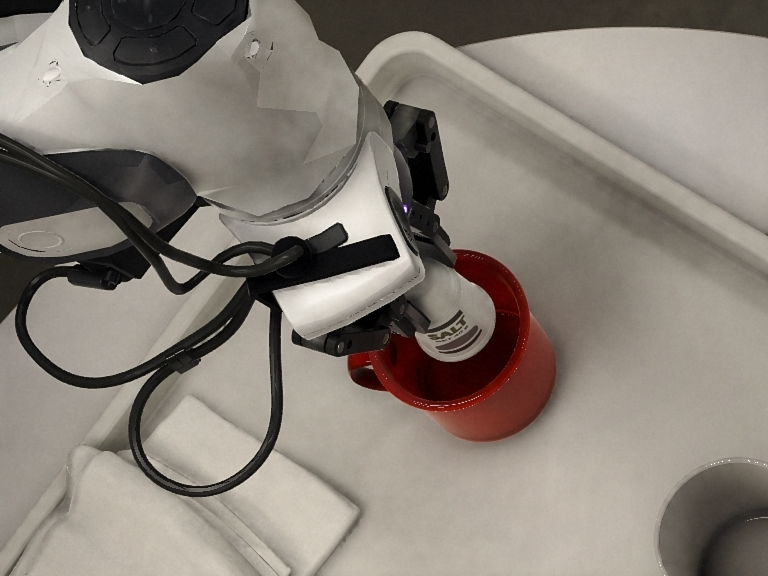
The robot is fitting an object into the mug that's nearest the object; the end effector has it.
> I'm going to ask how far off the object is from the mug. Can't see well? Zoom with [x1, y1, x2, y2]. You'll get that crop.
[310, 110, 660, 460]
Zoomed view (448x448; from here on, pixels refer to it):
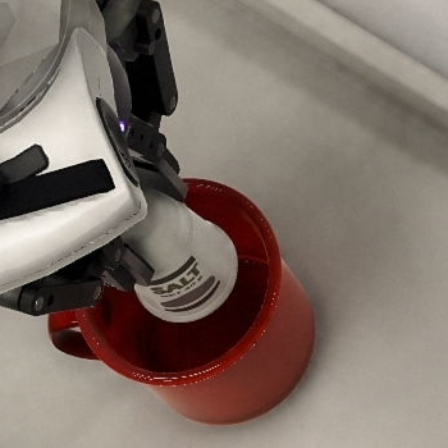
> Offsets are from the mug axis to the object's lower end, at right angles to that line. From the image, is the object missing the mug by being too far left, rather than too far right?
No
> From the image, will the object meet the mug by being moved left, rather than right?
Yes
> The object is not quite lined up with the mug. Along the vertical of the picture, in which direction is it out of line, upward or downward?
Upward
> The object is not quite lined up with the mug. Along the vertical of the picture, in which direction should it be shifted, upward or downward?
Downward
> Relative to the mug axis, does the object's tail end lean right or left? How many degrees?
left, 0.7 degrees
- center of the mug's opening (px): (175, 278)
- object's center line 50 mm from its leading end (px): (147, 230)
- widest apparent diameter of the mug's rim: 197 px
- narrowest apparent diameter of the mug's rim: 174 px
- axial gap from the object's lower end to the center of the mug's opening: 2 mm
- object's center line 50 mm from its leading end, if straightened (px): (149, 230)
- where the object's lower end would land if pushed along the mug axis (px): (187, 273)
